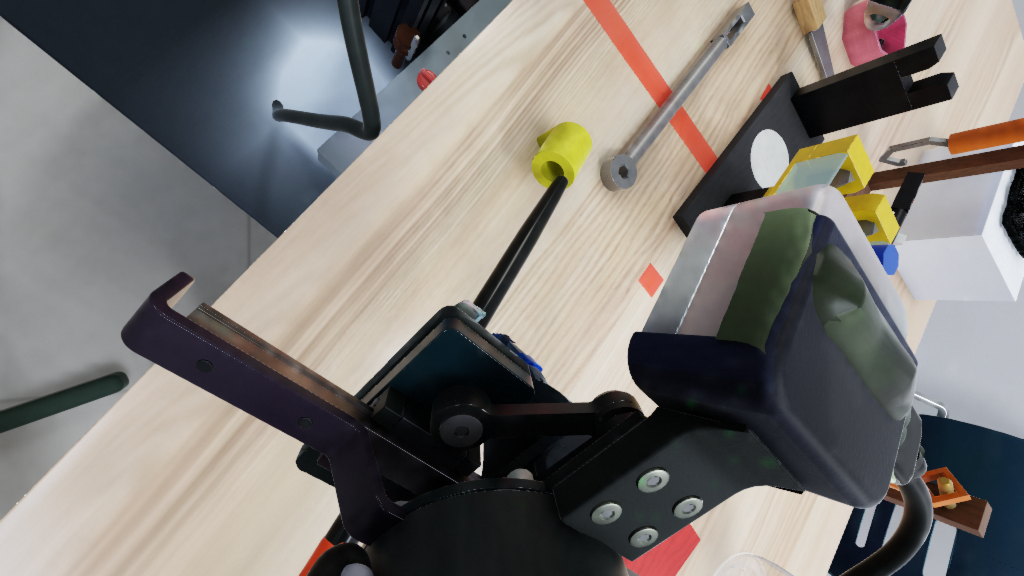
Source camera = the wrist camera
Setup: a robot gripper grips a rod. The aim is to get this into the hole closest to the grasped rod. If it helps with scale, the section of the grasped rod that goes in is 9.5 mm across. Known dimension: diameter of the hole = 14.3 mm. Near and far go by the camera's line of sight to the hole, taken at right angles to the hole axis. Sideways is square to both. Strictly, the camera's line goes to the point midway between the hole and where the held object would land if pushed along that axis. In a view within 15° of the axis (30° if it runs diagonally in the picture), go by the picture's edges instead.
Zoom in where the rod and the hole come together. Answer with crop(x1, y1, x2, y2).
crop(520, 130, 620, 230)
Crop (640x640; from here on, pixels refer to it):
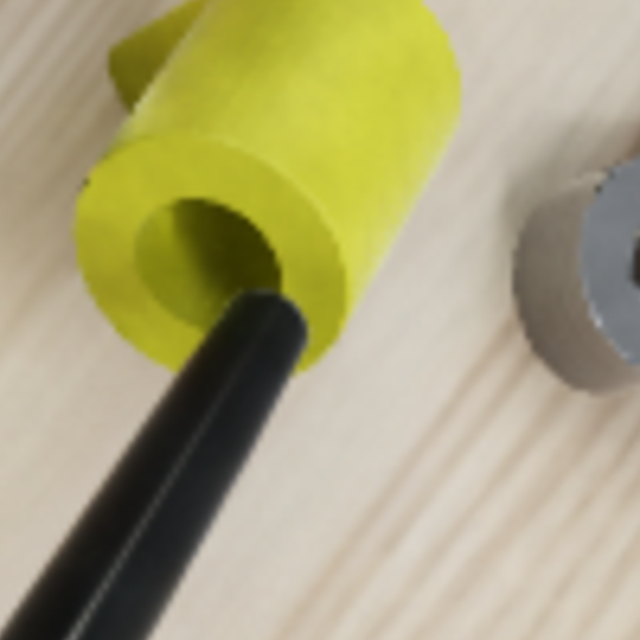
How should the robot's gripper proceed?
Tilt the rod's tail end 5 degrees closer to the camera, pivoting on its leading end. Shift the rod 7.2 mm left and 4.2 mm farther from the camera. Then guide it straight in.
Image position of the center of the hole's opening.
[207, 267]
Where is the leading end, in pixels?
[275, 313]
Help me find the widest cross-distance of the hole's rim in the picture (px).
159 px
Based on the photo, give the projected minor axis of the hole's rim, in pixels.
122 px
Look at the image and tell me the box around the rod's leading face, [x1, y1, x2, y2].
[235, 277, 315, 347]
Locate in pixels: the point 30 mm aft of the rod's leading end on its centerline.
[130, 548]
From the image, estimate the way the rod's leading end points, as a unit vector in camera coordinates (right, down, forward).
[0.45, -0.77, 0.45]
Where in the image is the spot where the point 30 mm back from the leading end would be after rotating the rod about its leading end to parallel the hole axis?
[144, 530]
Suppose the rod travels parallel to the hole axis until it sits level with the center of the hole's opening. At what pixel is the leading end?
[295, 279]
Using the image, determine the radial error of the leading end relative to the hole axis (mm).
8.4 mm
